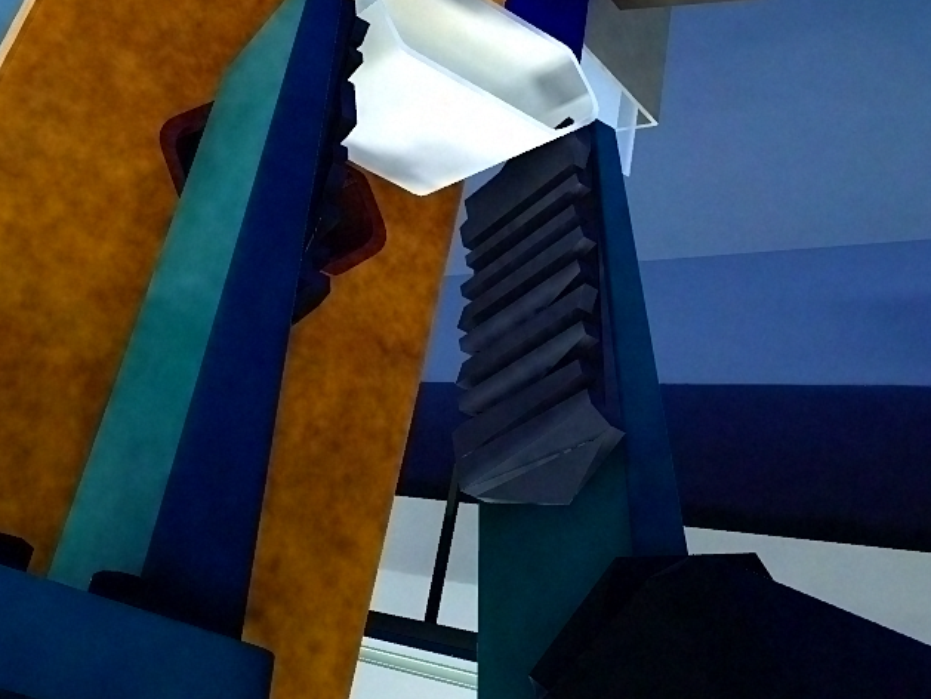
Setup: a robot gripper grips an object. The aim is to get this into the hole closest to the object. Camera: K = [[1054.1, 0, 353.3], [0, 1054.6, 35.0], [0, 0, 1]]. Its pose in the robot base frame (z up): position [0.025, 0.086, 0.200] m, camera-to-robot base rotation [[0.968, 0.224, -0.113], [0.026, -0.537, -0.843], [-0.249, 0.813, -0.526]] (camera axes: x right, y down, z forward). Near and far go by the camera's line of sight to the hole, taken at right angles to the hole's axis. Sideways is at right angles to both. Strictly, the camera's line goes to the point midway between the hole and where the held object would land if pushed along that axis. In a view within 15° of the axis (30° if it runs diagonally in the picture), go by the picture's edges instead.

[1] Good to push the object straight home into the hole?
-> No. Shift the object 2.5 mm toward the bottom of the picture. Then slide it straight in.
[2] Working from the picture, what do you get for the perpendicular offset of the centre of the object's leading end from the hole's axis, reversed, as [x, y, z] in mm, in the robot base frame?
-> [1.5, -0.9, 1.8]
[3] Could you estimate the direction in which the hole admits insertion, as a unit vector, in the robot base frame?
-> [-0.50, -0.86, 0.00]
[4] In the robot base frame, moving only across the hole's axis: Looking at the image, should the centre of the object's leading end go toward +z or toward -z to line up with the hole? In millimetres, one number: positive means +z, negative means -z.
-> +1.8
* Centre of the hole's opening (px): x=278, y=187
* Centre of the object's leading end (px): x=363, y=123
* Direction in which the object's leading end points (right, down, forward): [-0.50, 0.36, 0.78]
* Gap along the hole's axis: 29.7 mm
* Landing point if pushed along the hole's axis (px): x=272, y=173
